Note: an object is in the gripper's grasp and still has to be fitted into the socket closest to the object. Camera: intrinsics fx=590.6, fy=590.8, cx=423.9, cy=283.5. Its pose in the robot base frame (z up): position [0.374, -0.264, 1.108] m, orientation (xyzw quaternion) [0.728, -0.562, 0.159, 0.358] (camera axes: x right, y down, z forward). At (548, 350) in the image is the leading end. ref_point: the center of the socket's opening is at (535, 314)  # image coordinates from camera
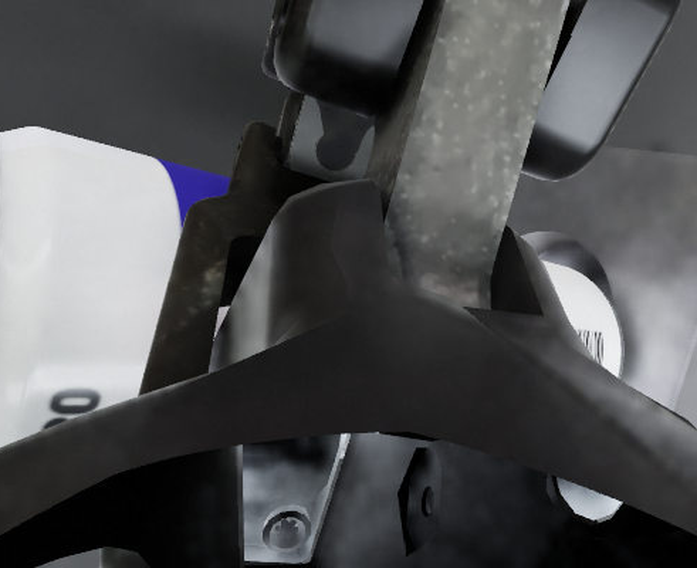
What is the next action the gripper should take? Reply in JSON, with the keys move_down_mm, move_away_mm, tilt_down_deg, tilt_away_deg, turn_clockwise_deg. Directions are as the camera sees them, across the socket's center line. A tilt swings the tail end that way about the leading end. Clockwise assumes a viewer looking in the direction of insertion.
{"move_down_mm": -12.3, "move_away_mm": 8.6, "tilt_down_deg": 1, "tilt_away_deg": -1, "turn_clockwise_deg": 0}
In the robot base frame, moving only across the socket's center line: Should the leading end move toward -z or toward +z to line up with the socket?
-z
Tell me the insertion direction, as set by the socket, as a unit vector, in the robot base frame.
[0.00, -1.00, 0.00]
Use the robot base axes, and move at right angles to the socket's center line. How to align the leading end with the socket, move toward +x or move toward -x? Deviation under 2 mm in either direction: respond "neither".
+x
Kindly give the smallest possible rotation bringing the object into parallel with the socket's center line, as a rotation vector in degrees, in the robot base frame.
[1, 0, 0]
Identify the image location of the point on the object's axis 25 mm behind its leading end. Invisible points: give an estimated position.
(503, 346)
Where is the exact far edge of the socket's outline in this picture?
(471, 310)
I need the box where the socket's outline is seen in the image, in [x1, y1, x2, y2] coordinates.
[470, 231, 613, 400]
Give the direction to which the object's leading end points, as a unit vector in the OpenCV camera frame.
[0.72, 0.13, 0.68]
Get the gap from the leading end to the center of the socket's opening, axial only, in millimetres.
2.7
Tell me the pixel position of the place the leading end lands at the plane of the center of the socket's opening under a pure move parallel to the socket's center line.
(552, 350)
